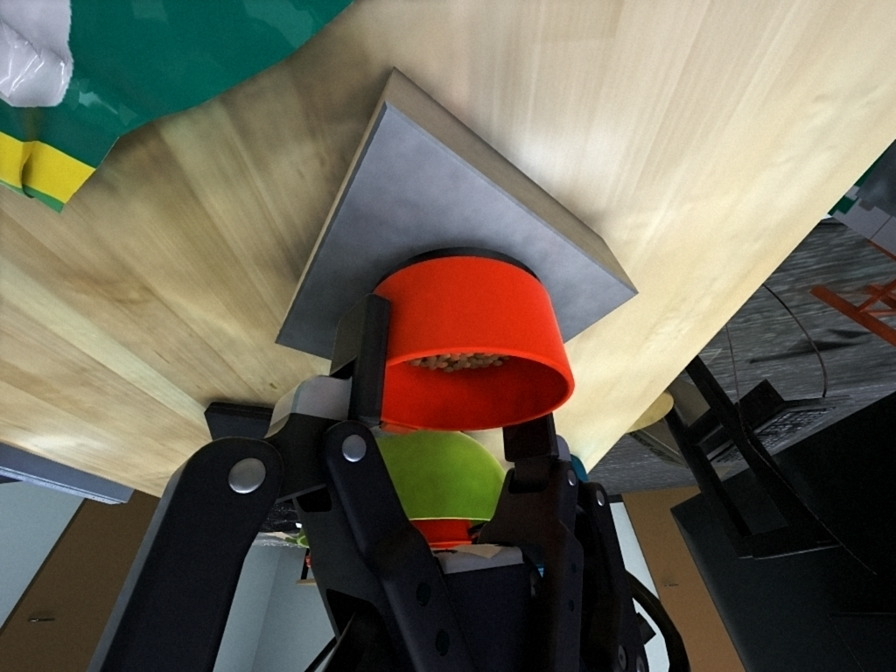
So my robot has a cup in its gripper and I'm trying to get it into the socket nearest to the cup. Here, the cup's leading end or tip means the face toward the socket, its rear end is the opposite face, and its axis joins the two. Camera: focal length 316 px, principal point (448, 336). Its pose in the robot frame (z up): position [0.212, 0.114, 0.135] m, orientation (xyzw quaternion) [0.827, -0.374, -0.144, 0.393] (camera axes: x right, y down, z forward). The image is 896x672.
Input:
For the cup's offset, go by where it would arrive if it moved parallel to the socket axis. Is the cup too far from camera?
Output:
No
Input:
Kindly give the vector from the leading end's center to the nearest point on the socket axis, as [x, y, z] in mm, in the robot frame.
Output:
[-6.8, -6.8, 0.0]
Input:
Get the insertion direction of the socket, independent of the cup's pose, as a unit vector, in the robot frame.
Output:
[0.00, 0.00, -1.00]
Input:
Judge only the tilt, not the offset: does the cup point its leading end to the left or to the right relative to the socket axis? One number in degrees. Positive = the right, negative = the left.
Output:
+2.7
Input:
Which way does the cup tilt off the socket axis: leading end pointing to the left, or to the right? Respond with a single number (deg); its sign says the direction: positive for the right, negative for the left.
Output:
+2.7
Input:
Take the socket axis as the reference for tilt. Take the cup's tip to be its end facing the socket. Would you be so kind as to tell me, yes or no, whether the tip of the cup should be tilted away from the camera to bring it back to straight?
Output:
Yes
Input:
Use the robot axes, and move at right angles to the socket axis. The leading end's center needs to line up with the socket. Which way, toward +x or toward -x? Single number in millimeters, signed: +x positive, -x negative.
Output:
-6.8
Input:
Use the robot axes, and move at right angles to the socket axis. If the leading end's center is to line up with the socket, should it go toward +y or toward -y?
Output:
-y
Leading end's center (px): (457, 321)
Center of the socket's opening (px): (456, 324)
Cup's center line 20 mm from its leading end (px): (459, 366)
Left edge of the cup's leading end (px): (369, 327)
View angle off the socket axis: 47.6 deg
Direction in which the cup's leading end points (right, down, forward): [-0.02, -0.85, 0.53]
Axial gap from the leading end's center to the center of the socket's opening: 7.6 mm
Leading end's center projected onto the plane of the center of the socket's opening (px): (456, 308)
